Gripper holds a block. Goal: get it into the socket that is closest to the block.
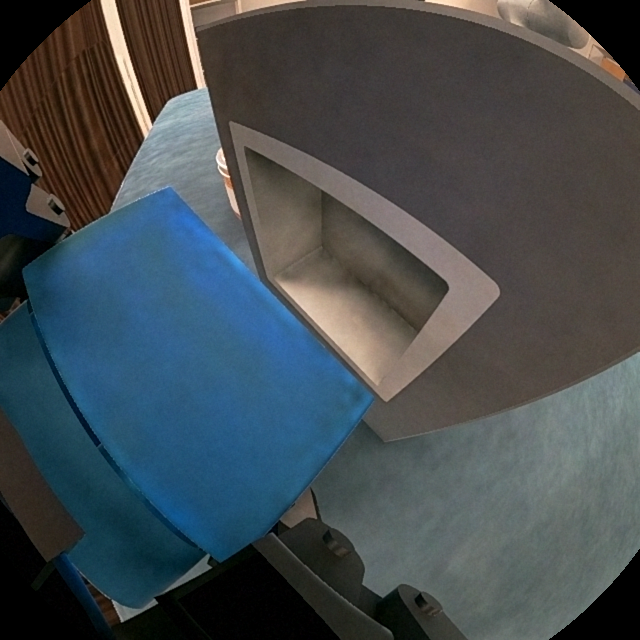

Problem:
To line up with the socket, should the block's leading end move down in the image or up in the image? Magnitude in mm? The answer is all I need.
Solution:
0 mm

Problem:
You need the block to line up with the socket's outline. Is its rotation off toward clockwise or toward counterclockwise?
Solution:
It's off toward clockwise.

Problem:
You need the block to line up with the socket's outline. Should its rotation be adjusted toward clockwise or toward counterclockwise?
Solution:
It should be adjusted toward counterclockwise.

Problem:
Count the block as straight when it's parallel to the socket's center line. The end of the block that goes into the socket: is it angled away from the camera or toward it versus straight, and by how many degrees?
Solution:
Away from the camera, 18°

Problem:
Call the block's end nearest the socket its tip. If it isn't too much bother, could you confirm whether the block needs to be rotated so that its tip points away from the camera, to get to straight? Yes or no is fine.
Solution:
No
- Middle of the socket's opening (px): (319,279)
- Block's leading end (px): (234,339)
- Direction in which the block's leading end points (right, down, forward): [0.60, -0.55, 0.58]
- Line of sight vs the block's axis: 71°
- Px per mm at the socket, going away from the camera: 1.2
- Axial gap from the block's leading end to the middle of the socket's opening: 31 mm
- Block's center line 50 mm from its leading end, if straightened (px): (110,437)
